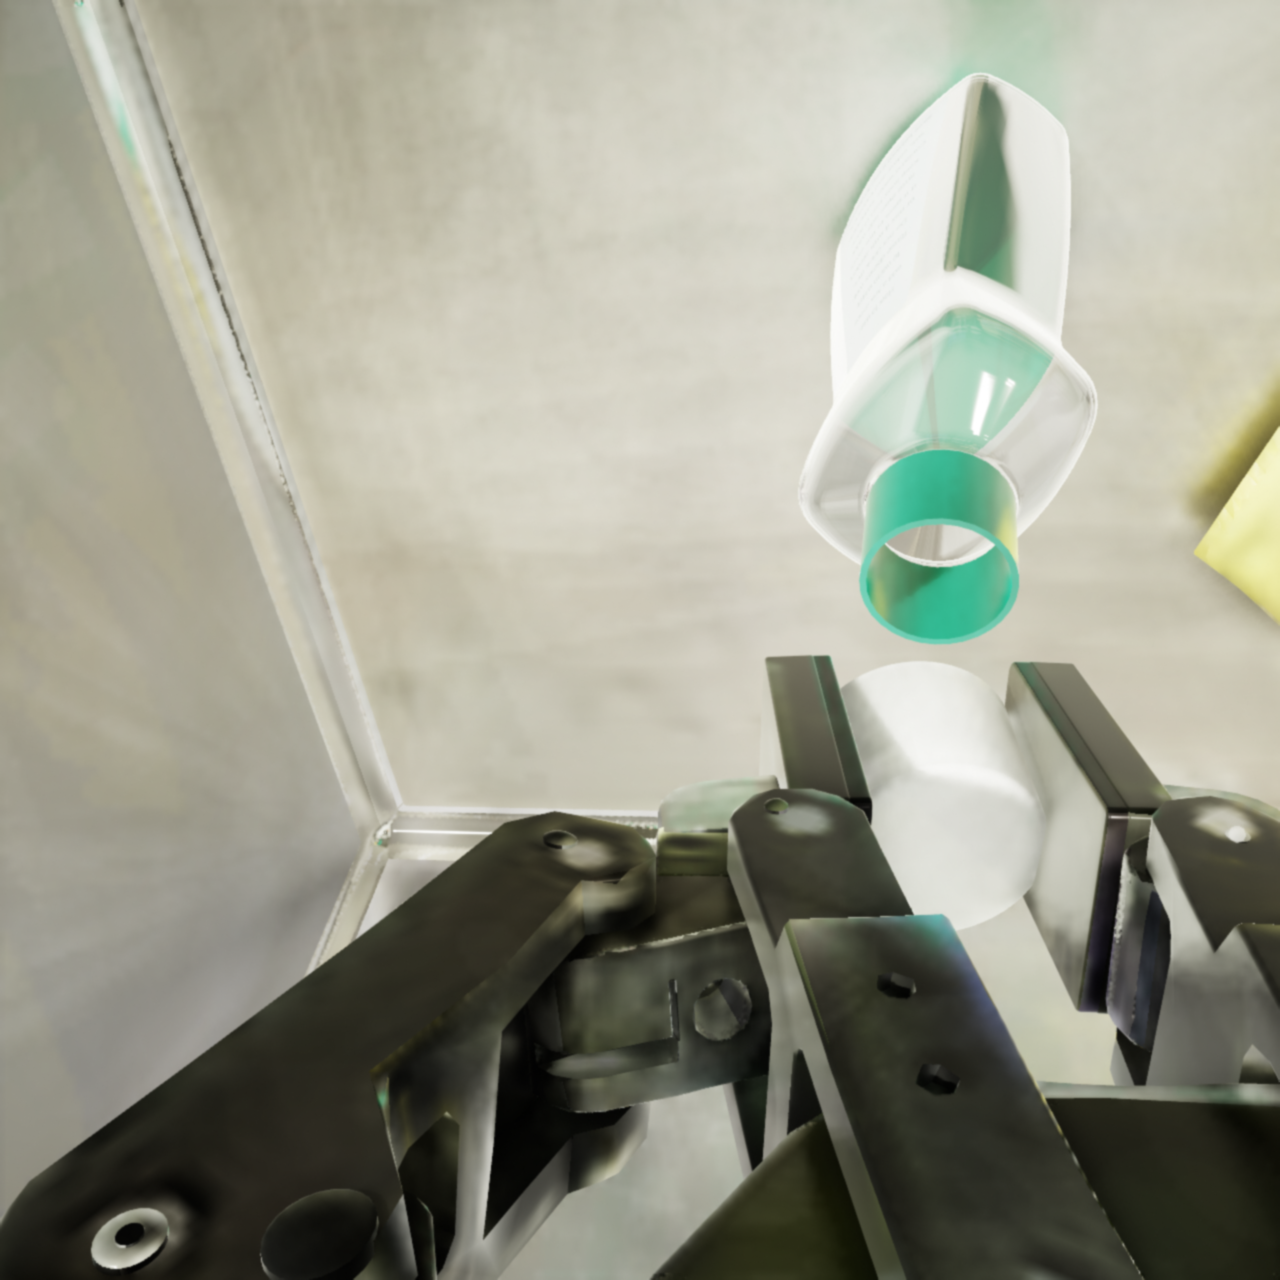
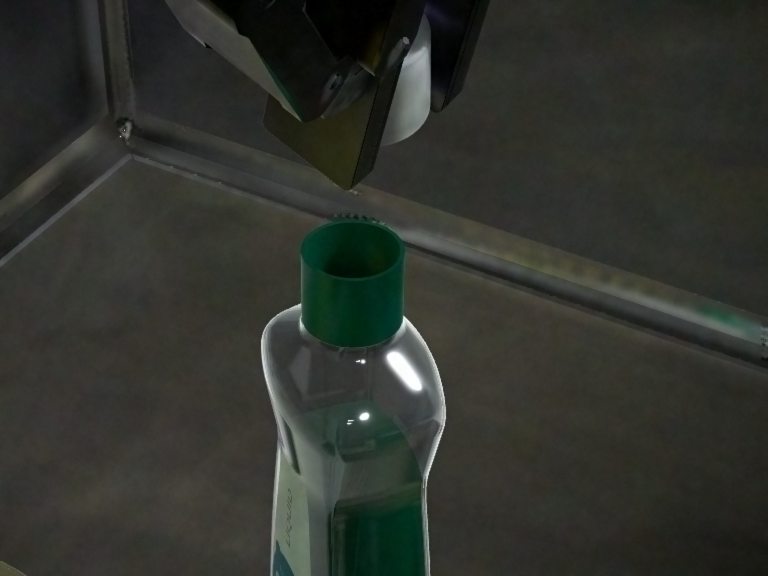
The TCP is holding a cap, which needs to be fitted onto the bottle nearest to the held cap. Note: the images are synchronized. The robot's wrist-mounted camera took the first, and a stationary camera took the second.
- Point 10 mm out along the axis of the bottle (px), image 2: (353, 207)
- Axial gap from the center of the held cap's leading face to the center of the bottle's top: 32.1 mm
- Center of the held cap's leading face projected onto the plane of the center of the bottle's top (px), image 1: (916, 574)
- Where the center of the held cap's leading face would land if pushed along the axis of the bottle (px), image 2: (366, 244)
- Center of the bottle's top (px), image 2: (352, 249)
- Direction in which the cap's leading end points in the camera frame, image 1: [-0.02, -0.54, 0.84]

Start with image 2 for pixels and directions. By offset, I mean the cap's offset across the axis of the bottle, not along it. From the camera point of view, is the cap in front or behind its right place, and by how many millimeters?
Behind, 1.7 mm
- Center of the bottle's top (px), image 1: (938, 583)
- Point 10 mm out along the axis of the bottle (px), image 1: (937, 632)
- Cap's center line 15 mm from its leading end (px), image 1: (932, 832)
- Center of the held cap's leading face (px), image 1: (908, 745)

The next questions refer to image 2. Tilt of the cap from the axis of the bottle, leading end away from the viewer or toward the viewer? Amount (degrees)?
Away, 12°
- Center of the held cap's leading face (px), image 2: (368, 104)

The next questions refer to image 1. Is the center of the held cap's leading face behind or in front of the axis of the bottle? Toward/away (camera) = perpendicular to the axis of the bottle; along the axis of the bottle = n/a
In front
